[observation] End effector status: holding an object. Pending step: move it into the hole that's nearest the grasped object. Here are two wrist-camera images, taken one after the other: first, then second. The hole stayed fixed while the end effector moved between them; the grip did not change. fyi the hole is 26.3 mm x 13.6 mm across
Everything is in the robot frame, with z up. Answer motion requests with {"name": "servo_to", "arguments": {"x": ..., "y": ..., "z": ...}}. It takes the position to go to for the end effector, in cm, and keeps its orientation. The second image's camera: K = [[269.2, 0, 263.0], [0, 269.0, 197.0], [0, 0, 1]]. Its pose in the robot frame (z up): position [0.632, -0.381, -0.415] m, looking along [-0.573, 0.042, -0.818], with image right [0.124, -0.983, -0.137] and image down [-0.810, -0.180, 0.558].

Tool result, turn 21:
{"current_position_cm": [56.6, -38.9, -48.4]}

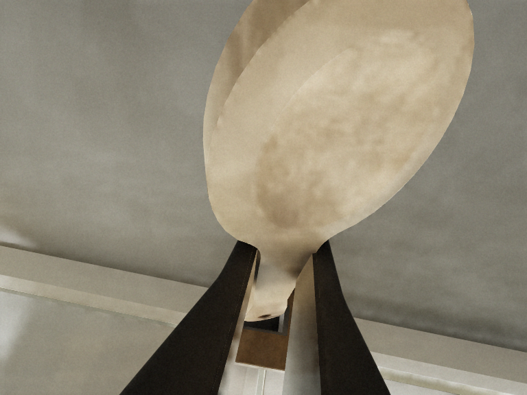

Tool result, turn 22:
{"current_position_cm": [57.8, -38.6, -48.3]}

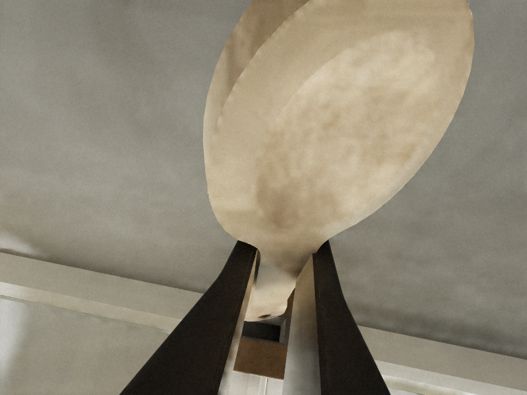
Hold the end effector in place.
{"name": "servo_to", "arguments": {"x": 57.8, "y": -38.6, "z": -48.3}}
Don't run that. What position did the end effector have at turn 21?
[56.6, -38.9, -48.4]
